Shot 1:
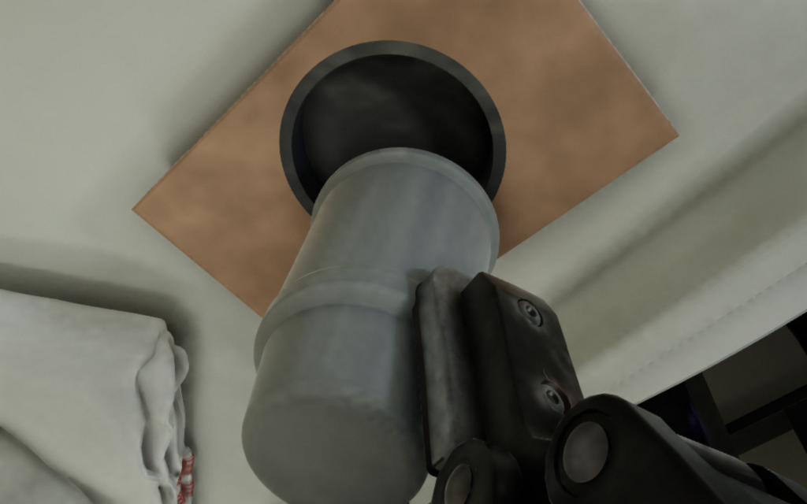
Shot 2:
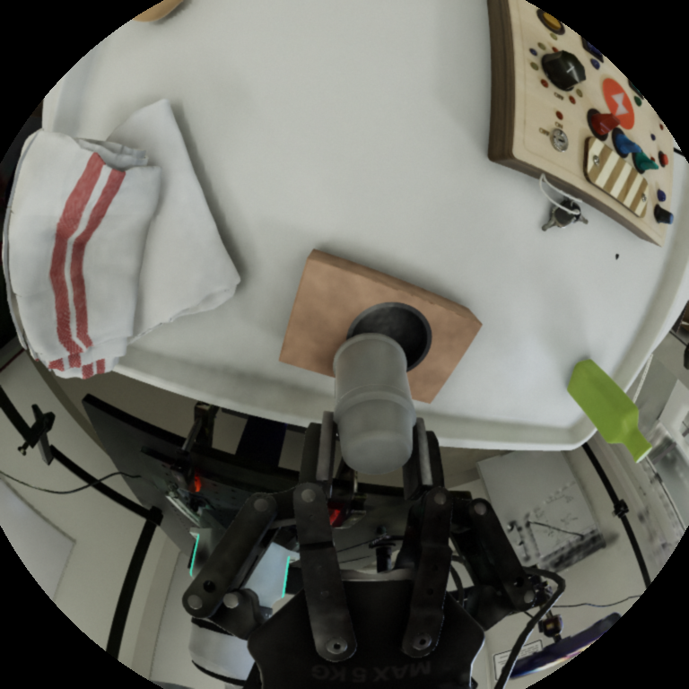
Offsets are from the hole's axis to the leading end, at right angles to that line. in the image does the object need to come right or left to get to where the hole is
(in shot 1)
left

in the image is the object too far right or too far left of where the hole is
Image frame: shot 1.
too far right

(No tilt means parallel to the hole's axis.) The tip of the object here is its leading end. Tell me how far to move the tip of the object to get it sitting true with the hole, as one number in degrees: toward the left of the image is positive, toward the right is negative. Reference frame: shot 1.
4°

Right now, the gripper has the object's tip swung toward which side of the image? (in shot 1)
Right

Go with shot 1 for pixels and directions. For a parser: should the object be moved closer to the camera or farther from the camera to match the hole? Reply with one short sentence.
It should be moved closer to the camera.

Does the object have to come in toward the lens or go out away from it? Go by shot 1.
in

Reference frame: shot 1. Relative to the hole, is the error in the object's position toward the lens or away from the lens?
Away from the lens
